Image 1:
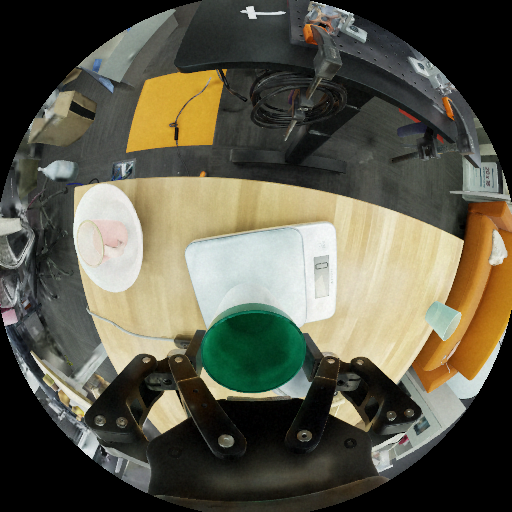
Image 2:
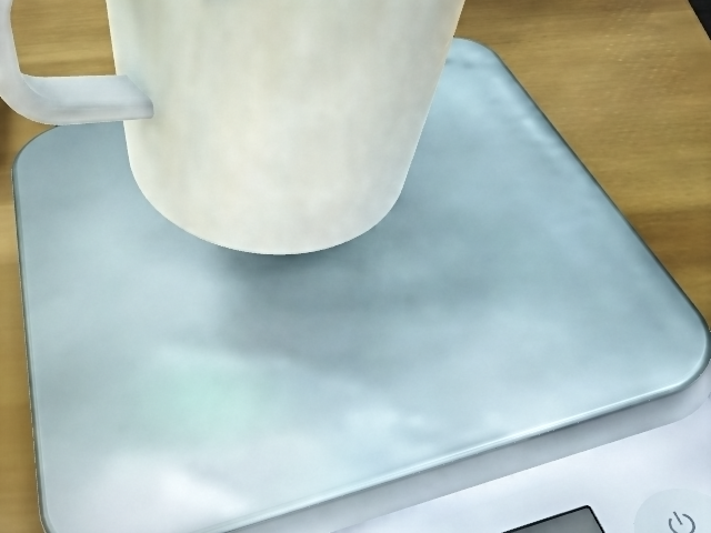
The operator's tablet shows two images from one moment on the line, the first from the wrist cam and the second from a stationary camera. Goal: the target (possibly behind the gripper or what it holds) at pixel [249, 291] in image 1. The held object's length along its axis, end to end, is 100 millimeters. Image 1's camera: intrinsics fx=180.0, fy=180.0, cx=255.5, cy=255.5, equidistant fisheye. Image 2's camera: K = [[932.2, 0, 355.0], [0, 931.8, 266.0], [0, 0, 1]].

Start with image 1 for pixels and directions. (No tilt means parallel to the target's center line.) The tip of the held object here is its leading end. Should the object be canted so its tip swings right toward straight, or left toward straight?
Right
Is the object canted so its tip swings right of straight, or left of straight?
Left
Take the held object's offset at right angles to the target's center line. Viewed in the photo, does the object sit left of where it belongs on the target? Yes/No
No
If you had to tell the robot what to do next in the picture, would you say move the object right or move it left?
I'd say move it left.
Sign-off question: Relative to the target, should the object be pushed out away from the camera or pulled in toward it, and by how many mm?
In toward the camera, 9 mm
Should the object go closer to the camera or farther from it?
Closer
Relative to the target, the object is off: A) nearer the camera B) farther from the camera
B
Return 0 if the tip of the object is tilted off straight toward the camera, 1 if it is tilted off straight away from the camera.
1
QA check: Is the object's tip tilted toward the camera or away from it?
The tip is tilted 11° away from the camera.
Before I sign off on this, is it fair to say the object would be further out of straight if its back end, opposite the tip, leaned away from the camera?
No
